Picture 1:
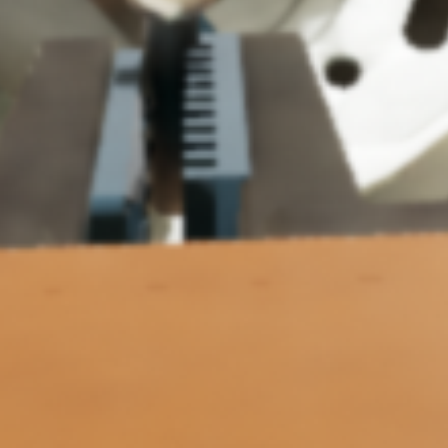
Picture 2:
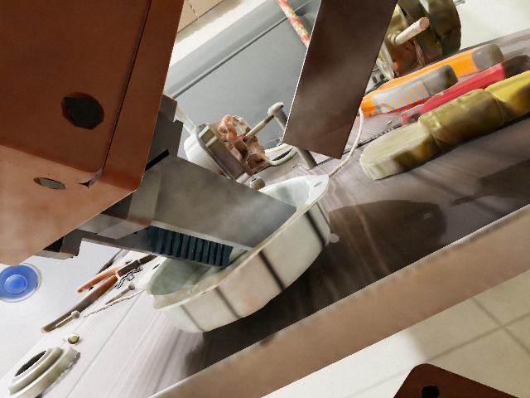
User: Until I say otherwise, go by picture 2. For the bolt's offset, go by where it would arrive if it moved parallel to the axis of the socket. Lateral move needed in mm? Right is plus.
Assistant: -2 mm

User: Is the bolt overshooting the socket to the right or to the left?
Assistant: right

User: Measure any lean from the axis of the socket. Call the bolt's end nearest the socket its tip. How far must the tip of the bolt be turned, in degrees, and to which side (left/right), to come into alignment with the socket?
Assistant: 3 degrees, left

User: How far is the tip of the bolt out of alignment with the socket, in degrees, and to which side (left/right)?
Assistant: 3 degrees, right

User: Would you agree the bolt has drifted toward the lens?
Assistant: No

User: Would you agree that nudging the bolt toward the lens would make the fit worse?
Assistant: No
